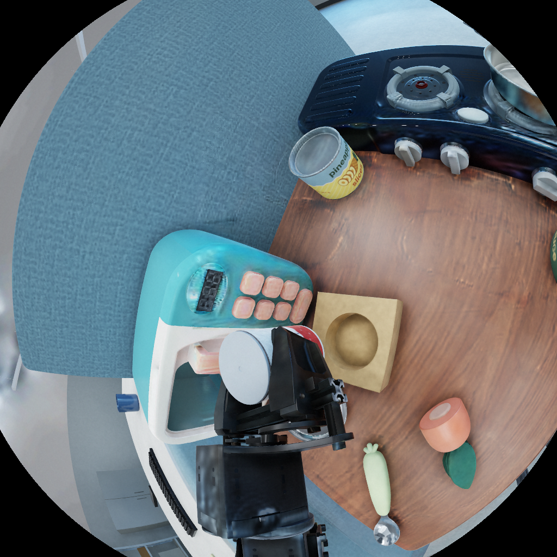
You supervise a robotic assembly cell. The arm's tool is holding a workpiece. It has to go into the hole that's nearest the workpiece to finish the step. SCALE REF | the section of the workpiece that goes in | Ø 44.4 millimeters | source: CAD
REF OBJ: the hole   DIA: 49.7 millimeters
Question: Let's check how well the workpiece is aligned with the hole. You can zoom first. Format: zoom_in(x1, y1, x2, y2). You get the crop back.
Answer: zoom_in(210, 240, 410, 440)
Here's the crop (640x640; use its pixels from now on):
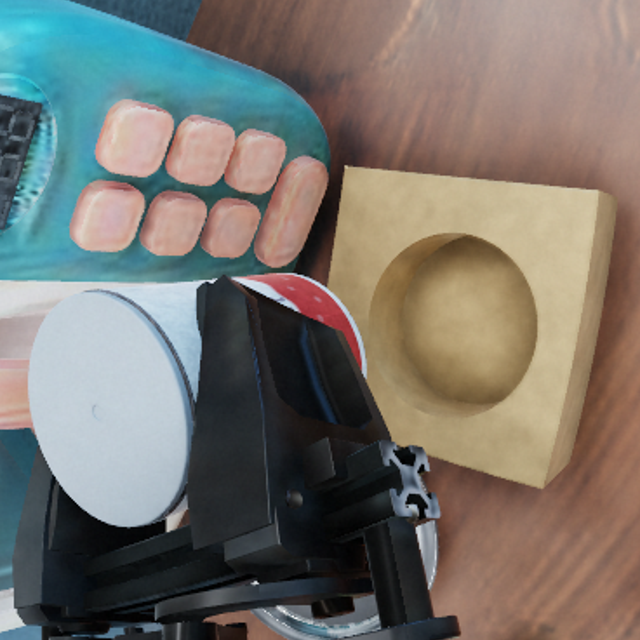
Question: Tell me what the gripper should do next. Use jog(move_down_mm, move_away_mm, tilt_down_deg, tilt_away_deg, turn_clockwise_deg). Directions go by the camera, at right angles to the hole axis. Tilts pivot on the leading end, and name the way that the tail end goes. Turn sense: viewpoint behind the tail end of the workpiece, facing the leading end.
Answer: jog(-1.2, -27.0, -4, 2, 0)
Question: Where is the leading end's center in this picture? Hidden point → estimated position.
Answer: (288, 361)
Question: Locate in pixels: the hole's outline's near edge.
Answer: (535, 305)
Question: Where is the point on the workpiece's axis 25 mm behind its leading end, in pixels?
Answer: (222, 380)
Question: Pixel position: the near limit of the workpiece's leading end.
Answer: (366, 348)
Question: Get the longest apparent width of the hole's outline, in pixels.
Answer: 185
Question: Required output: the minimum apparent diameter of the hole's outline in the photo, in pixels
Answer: 168
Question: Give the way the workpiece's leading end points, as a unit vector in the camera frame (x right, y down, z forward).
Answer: [0.65, 0.10, 0.75]
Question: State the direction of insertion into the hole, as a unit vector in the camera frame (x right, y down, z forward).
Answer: [0.68, 0.16, 0.71]
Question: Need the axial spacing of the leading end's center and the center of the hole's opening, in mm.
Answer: 35.2
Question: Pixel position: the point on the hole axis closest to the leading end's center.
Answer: (383, 339)
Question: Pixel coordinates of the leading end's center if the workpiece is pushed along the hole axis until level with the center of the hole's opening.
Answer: (364, 348)
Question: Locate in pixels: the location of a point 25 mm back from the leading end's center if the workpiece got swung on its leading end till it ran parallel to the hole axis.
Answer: (218, 372)
